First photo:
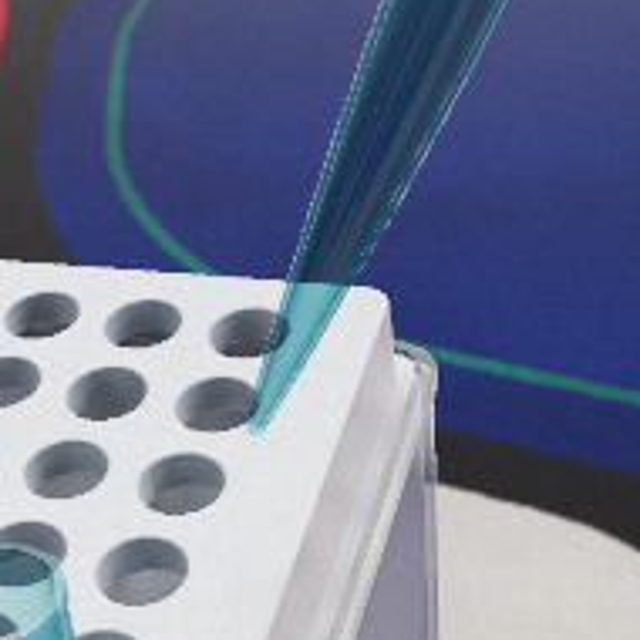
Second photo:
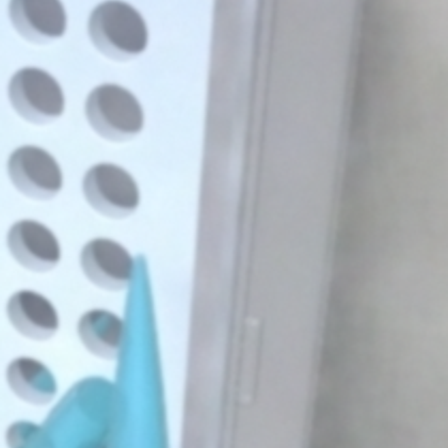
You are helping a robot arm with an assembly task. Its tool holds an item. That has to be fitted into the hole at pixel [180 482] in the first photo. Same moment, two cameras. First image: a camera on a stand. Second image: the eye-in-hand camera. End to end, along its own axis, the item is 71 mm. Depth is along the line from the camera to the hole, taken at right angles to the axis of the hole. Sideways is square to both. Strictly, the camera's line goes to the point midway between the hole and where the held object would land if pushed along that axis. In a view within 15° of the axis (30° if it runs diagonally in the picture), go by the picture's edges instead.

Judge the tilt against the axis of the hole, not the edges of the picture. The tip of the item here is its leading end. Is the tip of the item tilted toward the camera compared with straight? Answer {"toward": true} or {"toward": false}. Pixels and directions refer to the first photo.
{"toward": false}
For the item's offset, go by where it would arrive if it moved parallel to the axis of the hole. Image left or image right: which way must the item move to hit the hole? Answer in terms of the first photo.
Image left
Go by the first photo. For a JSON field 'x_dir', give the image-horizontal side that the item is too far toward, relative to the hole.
right
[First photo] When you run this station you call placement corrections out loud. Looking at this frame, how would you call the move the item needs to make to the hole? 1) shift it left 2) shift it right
1
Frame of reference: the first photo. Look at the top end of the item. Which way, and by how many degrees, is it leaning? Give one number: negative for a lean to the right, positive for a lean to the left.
-20°
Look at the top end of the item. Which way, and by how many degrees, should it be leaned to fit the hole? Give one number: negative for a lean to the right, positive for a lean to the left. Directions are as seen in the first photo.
+20°
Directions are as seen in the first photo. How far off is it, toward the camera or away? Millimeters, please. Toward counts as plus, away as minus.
+6 mm
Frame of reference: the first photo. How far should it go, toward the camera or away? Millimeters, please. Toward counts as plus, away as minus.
-6 mm
